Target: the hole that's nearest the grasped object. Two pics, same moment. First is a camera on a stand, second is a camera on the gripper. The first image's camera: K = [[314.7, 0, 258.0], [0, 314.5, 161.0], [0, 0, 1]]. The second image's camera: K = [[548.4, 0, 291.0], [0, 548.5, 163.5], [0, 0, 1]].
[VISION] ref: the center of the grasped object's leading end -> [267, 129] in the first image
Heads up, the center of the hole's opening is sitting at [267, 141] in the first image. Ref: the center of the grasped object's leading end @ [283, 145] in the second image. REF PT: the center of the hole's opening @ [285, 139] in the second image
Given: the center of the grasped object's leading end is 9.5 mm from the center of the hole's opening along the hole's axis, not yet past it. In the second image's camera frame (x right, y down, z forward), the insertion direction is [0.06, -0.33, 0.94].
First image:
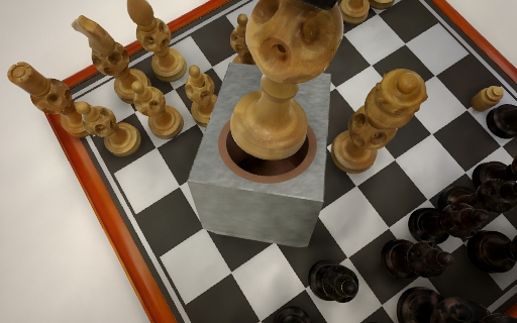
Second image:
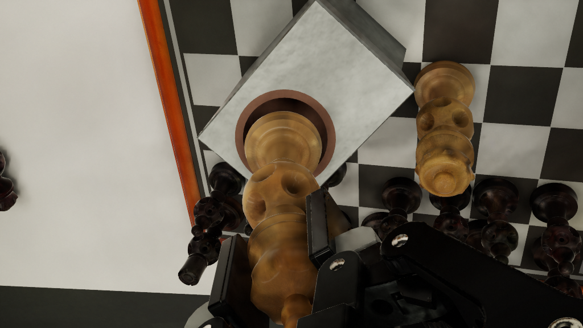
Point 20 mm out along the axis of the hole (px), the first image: [268, 113]
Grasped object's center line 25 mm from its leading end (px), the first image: [278, 91]
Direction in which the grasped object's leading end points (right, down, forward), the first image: [-0.14, 0.52, 0.84]
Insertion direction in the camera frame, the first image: [-0.01, 0.58, 0.81]
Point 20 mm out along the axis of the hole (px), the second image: [281, 152]
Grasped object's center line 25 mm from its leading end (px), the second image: [283, 170]
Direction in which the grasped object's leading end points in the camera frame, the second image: [-0.01, -0.45, 0.89]
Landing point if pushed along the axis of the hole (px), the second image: [284, 139]
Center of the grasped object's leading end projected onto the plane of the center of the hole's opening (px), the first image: [267, 141]
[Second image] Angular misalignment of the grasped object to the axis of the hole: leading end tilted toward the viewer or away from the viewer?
Toward
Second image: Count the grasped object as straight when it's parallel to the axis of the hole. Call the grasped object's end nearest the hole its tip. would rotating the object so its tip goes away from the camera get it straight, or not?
yes
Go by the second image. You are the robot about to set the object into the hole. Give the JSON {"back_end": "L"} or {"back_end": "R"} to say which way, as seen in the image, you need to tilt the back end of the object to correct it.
{"back_end": "L"}
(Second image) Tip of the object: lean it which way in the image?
Right
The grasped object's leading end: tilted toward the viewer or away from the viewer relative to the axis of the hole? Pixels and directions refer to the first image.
Away
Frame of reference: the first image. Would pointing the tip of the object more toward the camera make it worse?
No
